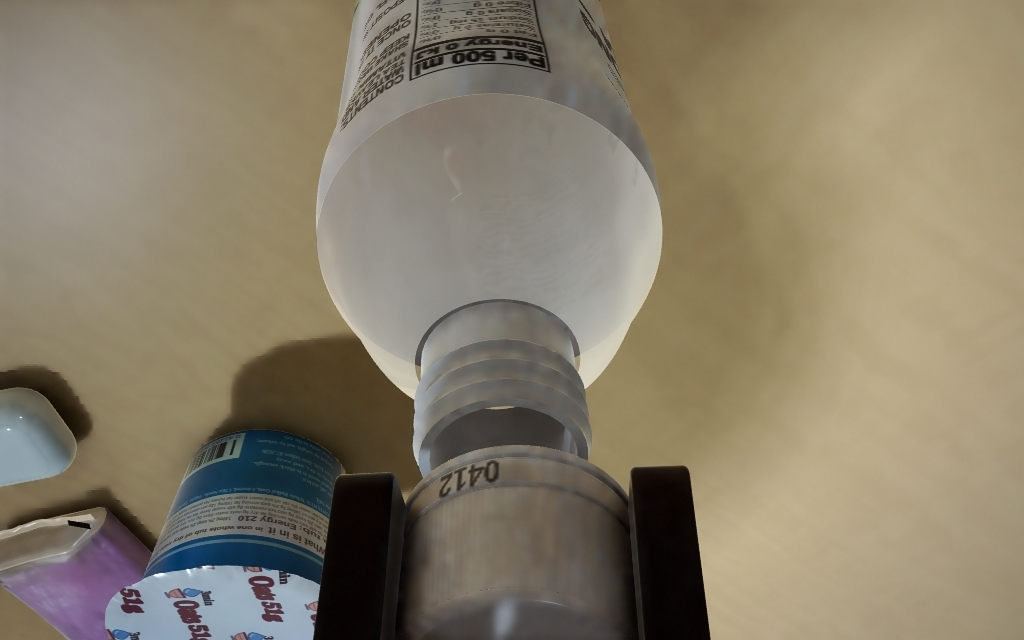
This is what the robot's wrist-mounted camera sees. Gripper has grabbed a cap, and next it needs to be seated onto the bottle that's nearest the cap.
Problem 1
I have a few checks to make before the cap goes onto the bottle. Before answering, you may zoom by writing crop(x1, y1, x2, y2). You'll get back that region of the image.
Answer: crop(260, 200, 700, 640)
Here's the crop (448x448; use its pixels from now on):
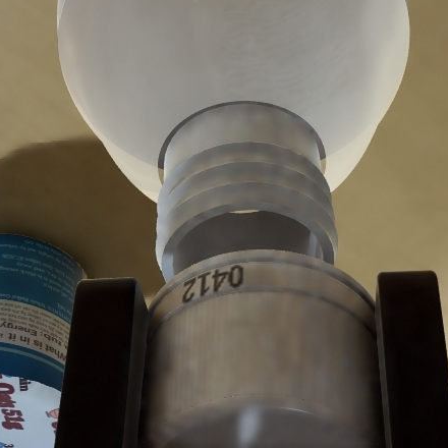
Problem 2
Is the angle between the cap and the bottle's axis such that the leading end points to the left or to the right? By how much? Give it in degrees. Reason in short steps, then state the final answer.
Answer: Leading end at (263, 337)
10 mm back along its center line: (262, 397)
If it were straight, that would be at (268, 401)
The difference has a component of 5.3 px to the left
At about 7.92 px/mm, that's 5.3 / 7.92 = 0.7 mm
Its tail end leans asin(0.7 / 10) = 4° that way, so its leading end points to the right
Answer: right, 4°
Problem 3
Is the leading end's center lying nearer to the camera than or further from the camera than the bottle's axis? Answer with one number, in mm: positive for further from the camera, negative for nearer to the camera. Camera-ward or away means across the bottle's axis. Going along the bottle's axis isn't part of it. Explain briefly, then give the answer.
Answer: Leading end at (263, 337), bottle at (248, 264)
Gap along the axis ≈ 13.3 mm
Pushed straight on, it lands at (258, 264)
Its miss has a component of 0.7 px further from the camera
Scale that way ≈ 4.71 px/mm
Offset = 0.7 / 4.71 = 0.1 mm
Answer: 0.1
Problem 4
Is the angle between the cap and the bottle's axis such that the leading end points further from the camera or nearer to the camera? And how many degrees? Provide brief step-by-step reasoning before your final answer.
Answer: Leading end at (263, 337)
10 mm back along its center line: (262, 397)
If it were straight, that would be at (268, 401)
The difference has a component of 4.0 px nearer to the camera
At about 4.7 px/mm, that's 4.0 / 4.7 = 0.9 mm
Its tail end leans asin(0.9 / 10) = 5° that way, so its leading end points further from the camera
Answer: further, 5°
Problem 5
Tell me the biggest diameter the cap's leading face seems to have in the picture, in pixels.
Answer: 242 px
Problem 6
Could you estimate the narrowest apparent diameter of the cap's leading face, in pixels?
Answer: 169 px
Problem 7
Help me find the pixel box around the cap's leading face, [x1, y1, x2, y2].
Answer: [143, 247, 384, 416]
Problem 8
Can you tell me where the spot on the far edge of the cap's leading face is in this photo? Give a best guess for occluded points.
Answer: (268, 416)
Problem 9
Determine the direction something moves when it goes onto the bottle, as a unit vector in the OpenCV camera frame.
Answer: [-0.05, -0.64, 0.77]
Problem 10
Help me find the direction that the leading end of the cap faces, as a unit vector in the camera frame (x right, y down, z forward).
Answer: [0.02, -0.57, 0.82]
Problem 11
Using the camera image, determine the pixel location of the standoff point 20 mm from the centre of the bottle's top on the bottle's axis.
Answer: (255, 379)
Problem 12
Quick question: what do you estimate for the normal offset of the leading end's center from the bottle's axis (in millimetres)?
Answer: 1.5 mm
